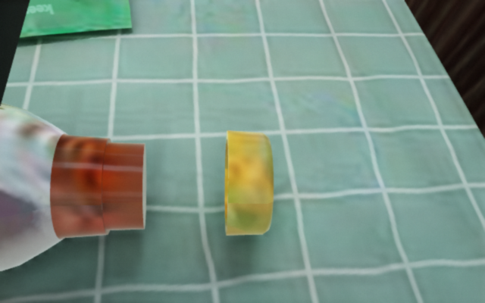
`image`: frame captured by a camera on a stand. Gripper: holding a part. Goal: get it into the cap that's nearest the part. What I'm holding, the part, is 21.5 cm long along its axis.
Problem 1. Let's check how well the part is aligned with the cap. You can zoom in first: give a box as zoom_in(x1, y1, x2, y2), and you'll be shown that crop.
zoom_in(0, 3, 300, 303)
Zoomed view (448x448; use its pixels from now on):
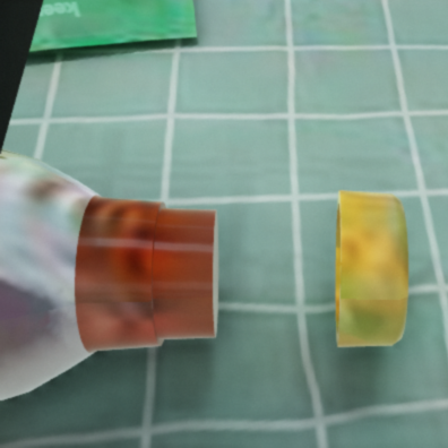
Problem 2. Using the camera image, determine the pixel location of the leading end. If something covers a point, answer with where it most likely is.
(217, 272)
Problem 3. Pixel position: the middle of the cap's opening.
(338, 267)
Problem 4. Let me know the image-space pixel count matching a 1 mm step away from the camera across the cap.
0.2
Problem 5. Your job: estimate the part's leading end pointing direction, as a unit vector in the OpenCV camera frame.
[0.97, 0.01, 0.25]
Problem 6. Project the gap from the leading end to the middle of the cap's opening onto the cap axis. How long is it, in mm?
33.1 mm
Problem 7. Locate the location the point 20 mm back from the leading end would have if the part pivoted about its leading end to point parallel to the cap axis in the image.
(141, 272)
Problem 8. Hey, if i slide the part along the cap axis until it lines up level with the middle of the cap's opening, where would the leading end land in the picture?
(338, 273)
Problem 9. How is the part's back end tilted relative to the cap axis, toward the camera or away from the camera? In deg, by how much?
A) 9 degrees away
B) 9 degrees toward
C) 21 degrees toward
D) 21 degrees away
B
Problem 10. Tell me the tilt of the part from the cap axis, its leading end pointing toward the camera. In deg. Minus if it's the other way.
-9
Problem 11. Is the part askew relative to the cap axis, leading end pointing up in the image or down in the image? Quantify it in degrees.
Up, 1 degree
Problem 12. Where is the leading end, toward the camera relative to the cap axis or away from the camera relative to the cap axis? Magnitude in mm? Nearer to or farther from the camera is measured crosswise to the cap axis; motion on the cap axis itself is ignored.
Can't tell exactly from this view: somewhere between 3.0 mm toward and 24.0 mm away. I'd look again from closer, or from another side.
